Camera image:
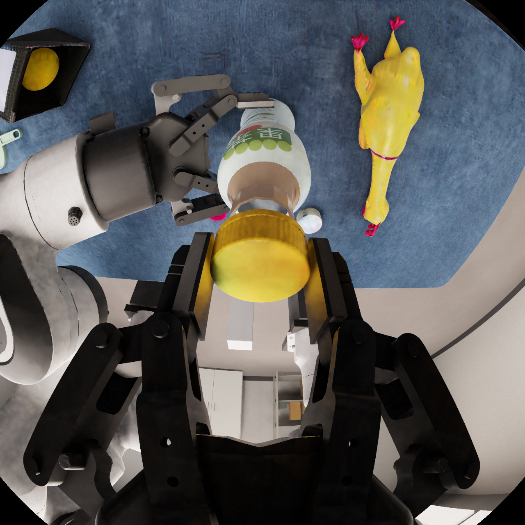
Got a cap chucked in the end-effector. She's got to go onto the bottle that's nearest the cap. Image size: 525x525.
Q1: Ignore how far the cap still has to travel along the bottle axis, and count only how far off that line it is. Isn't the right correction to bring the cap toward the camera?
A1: No
